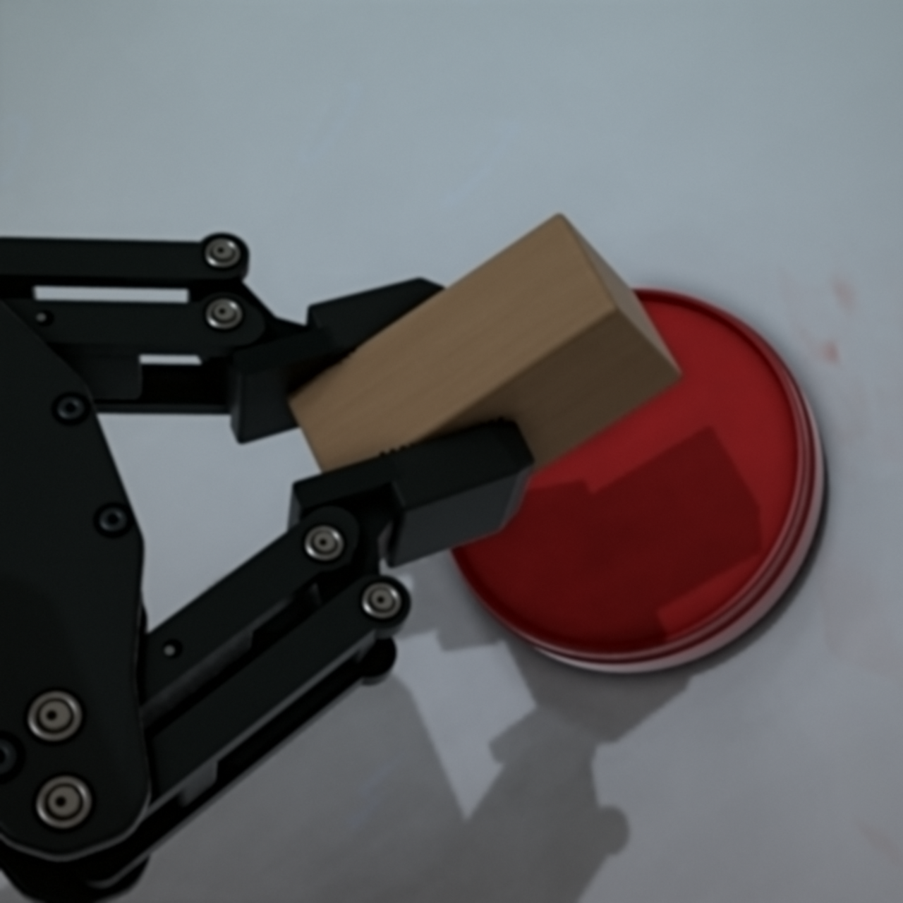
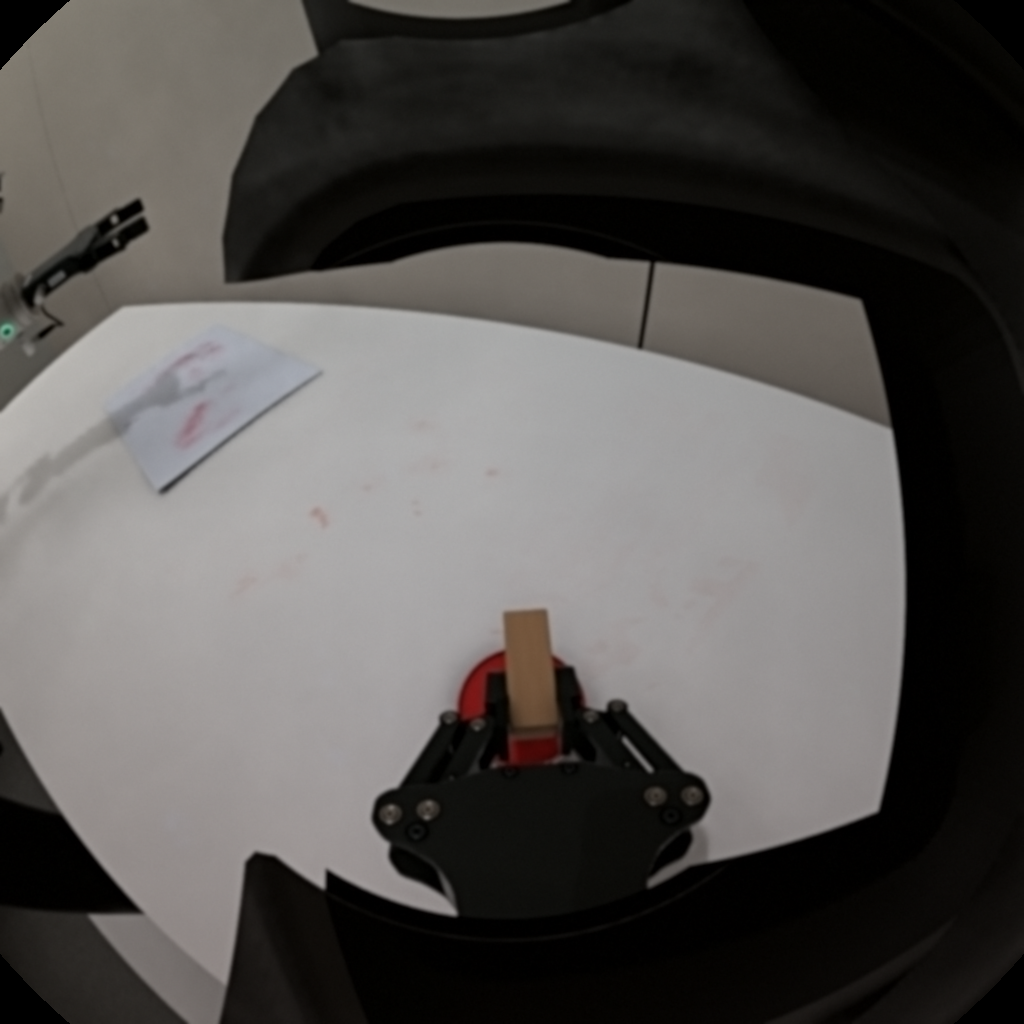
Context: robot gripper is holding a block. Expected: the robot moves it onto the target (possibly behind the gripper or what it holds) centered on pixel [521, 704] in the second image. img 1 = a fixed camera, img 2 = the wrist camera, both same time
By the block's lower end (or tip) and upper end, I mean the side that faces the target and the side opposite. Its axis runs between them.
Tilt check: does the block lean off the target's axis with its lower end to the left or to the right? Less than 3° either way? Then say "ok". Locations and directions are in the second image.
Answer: ok

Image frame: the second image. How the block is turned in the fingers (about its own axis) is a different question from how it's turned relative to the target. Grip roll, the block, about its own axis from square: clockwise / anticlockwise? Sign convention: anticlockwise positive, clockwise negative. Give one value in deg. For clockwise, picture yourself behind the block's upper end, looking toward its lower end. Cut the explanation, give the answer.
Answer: +1

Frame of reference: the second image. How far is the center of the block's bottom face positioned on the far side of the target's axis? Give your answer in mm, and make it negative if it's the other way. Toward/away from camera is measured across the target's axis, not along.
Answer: -2.9

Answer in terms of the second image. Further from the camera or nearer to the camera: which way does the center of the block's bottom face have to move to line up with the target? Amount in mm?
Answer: Further, 2.9 mm

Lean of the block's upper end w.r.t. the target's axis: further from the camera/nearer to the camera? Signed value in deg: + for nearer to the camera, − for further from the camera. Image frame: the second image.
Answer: +3

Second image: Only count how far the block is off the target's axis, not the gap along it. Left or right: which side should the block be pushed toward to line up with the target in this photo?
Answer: left

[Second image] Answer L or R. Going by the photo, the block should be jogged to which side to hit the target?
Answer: L
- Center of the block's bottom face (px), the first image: x=527, y=417
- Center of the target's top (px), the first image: x=614, y=466
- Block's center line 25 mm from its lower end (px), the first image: x=458, y=364
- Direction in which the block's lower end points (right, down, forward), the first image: [0.41, 0.26, 0.88]
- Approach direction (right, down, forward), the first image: [0.37, 0.29, 0.89]
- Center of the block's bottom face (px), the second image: x=528, y=686
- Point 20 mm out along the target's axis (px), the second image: x=521, y=693
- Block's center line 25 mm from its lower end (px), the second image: x=529, y=669
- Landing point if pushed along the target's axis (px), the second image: x=528, y=710
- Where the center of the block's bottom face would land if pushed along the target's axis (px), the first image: x=606, y=490

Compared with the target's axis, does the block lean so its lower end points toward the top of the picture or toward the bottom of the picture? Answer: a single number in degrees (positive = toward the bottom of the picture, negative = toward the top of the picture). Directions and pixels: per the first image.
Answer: -1

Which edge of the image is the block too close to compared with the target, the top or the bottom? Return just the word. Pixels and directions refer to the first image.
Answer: bottom

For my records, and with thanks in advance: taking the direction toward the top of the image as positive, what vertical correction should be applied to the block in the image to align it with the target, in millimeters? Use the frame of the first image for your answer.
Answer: +4.1 mm
